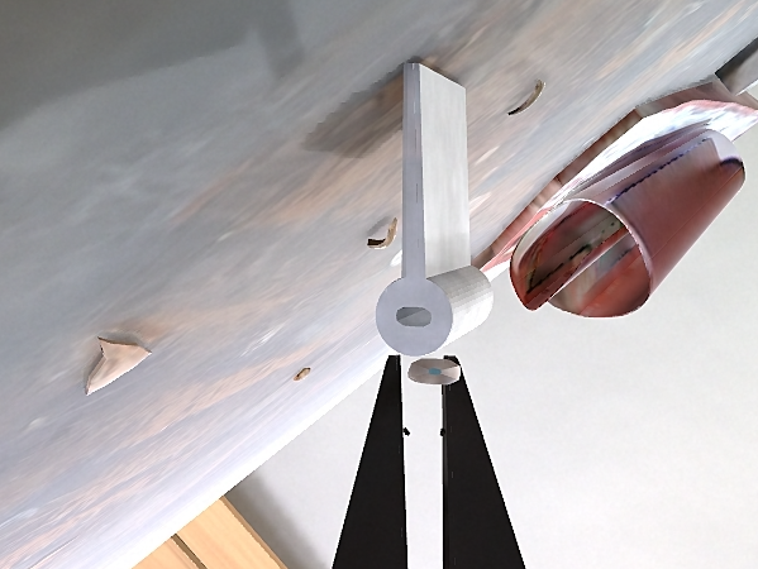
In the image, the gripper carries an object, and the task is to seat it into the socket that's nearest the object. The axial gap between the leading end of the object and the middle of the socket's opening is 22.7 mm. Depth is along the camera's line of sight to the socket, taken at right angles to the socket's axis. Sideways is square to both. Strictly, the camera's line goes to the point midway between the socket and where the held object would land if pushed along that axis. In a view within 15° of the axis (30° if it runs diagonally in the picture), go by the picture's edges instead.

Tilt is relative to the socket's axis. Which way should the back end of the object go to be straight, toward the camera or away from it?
Away from the camera, by 18.6°.

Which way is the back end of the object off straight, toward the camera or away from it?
Toward the camera, by 18.6°.

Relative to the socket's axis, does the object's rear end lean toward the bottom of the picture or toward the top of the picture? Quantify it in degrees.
up, 1.8°

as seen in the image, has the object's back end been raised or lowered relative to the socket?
it's been raised.

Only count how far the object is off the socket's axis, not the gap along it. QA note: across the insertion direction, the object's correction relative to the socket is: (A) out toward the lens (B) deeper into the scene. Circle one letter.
B

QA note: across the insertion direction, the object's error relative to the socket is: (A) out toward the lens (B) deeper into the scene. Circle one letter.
A

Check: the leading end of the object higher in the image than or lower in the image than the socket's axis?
lower

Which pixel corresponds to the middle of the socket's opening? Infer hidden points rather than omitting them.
(413, 316)

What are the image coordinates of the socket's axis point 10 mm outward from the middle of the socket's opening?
(395, 324)

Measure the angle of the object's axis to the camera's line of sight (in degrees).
1.0°

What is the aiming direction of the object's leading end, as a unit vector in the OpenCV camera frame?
[-0.04, 0.05, 1.00]

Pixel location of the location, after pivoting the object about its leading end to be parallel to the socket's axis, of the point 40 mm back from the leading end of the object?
(313, 449)

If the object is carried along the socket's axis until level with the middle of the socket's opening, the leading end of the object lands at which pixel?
(462, 349)

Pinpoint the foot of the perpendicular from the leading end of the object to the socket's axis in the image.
(368, 336)

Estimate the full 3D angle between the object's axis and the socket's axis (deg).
18.7°
